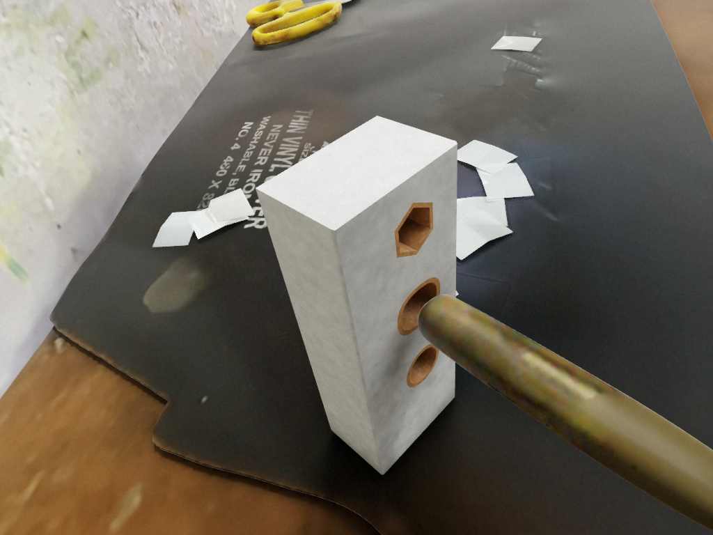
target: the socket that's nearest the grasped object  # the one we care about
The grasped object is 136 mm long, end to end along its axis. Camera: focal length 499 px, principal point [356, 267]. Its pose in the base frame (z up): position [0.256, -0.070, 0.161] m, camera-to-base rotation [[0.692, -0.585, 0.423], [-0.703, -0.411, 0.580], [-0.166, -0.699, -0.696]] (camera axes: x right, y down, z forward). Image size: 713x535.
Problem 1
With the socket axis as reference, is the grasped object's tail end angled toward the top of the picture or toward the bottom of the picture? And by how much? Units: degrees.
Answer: 2° down
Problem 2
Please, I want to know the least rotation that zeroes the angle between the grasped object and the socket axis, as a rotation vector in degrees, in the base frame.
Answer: [5, 0, 5]
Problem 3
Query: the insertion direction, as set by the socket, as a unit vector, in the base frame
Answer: [0.00, 1.00, 0.00]
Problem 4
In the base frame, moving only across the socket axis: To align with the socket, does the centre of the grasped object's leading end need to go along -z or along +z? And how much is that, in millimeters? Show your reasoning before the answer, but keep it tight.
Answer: Move toward the bottom of the picture ≈ 0.2 mm, along [-0.86, 0.00, -0.52]
Move to the far side ≈ 1.8 mm, along [0.52, 0.00, -0.86]
z: 0.2 × -0.52 + 1.8 × -0.86 = -1.7 mm
=> 1.7 mm -z
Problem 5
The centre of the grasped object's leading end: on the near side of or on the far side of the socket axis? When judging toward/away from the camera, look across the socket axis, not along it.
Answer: near side
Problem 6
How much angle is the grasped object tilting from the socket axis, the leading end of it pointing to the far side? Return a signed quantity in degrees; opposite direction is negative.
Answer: 7
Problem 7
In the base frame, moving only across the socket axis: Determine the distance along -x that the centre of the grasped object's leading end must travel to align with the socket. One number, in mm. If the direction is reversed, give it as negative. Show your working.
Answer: Move toward the bottom of the picture ≈ 0.2 mm, along [-0.86, 0.00, -0.52]
Move to the far side ≈ 1.8 mm, along [0.52, 0.00, -0.86]
x: 0.2 × -0.86 + 1.8 × 0.52 = 0.8 mm
=> -0.8
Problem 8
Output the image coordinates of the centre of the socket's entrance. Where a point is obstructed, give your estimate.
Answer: [419, 306]
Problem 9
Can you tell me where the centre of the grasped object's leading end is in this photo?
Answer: [429, 311]
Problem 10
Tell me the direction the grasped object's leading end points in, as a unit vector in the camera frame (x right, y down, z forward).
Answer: [-0.62, -0.40, 0.67]
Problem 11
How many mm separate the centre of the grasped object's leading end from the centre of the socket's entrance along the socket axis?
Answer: 4.1 mm
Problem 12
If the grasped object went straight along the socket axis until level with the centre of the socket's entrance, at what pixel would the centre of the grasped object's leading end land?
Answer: [417, 304]
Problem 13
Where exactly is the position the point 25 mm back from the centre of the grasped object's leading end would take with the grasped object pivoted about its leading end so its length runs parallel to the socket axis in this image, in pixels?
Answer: [520, 365]
